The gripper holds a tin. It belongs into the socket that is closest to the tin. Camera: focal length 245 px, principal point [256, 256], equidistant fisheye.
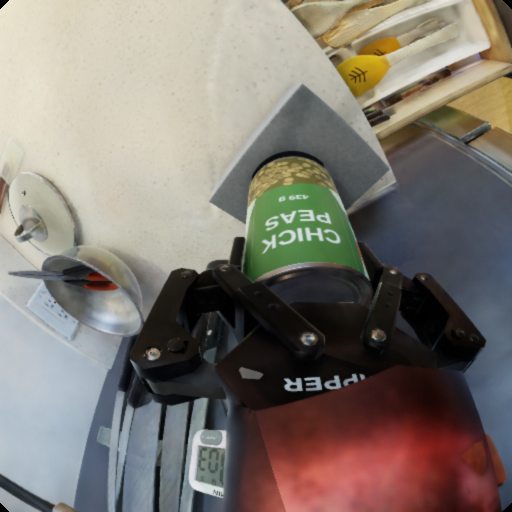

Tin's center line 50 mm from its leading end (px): [298, 233]
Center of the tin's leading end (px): [292, 195]
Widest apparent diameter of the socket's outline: 84 px
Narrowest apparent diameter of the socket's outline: 75 px
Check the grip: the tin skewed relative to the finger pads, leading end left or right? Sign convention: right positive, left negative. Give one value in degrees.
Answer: 1
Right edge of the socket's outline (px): [333, 185]
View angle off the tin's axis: 34°
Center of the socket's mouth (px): [291, 191]
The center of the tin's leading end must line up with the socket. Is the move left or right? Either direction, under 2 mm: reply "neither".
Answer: neither
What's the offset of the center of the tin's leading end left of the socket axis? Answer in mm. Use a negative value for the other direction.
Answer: 0
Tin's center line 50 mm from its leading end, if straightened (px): [297, 227]
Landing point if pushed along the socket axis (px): [291, 191]
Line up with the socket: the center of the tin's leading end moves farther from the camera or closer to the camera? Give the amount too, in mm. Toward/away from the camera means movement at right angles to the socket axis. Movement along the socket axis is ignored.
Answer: 0 mm
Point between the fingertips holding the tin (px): [298, 246]
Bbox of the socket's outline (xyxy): [249, 151, 333, 226]
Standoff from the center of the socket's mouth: 7 mm
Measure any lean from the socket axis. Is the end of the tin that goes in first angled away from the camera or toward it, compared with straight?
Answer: toward
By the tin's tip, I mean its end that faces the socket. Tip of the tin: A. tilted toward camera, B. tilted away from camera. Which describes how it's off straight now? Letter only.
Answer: A
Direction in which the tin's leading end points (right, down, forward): [0.02, -0.74, 0.67]
